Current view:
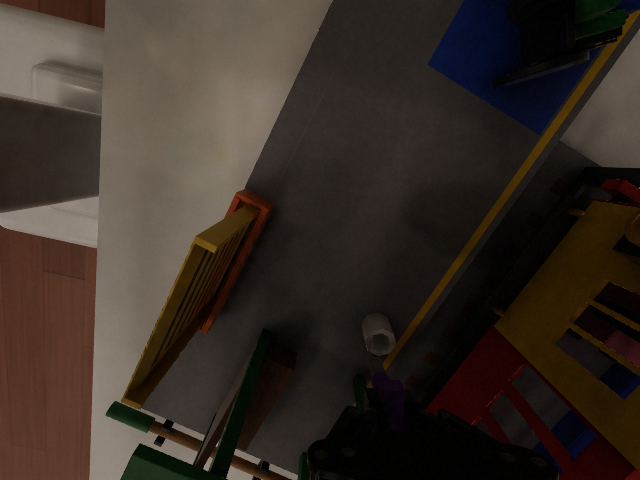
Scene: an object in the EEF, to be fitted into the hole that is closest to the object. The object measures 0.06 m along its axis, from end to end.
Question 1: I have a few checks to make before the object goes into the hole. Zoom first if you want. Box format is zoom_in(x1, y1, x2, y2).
zoom_in(320, 300, 420, 400)
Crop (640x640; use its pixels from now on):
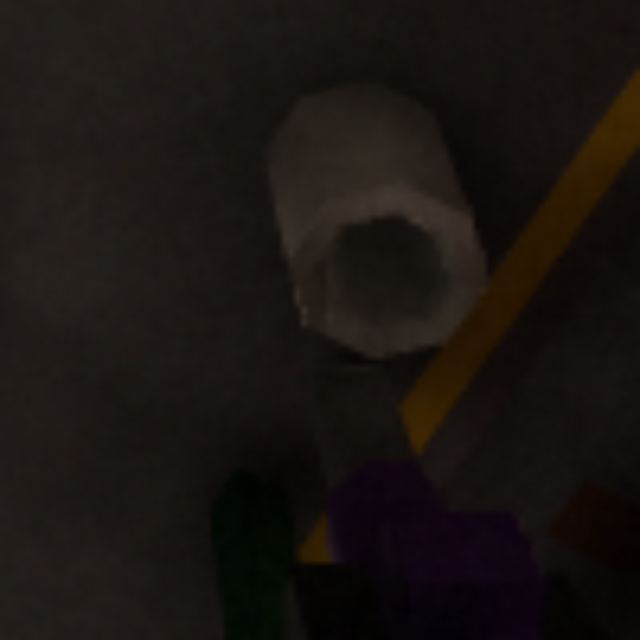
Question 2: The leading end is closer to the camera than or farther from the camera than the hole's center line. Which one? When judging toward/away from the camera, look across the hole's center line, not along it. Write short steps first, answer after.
Leading end at (344, 389), hole at (388, 273)
Gap along the axis ≈ 7.9 mm
Pushed straight in, it lands at (334, 345)
Its miss has a component of 58.3 px farther from the camera
Scale that way ≈ 7.44 px/mm
Offset = 58.3 / 7.44 = 7.8 mm
Answer: farther
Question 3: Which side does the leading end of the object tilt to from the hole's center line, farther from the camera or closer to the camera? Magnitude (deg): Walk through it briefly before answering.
If it were straight, the object would be seen about 38° from end-on
It's seen about 31° from end-on
Its back end leans 38 - 31 = 7° closer to the camera, so its leading end points farther from the camera
Answer: 7 degrees farther
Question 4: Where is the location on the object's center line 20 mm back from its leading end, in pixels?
(377, 493)
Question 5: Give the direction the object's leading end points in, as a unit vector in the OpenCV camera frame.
[0.01, -0.14, 0.99]
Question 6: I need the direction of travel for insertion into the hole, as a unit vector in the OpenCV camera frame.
[0.02, -0.26, 0.96]
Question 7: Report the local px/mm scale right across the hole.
8.6
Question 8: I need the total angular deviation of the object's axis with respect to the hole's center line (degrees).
7
